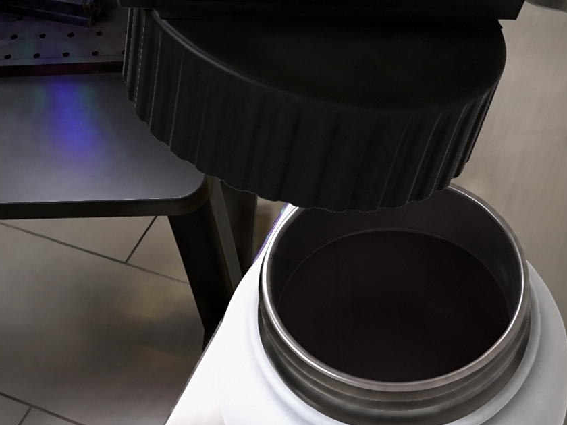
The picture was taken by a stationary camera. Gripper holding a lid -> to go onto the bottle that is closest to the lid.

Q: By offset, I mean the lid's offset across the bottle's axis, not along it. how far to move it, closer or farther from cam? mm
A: closer, 14 mm

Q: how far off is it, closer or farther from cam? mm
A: farther, 14 mm

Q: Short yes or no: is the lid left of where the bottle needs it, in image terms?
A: Yes

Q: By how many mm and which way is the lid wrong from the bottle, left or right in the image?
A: 18 mm left

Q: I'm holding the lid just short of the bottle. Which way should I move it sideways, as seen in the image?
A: Right.

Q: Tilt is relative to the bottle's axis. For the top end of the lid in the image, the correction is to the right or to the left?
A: left

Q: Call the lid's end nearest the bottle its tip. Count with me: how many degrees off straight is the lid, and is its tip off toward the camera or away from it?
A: 10 degrees, toward the camera.

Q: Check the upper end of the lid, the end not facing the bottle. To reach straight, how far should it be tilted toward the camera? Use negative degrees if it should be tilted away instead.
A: 10°

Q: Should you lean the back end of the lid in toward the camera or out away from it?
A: toward
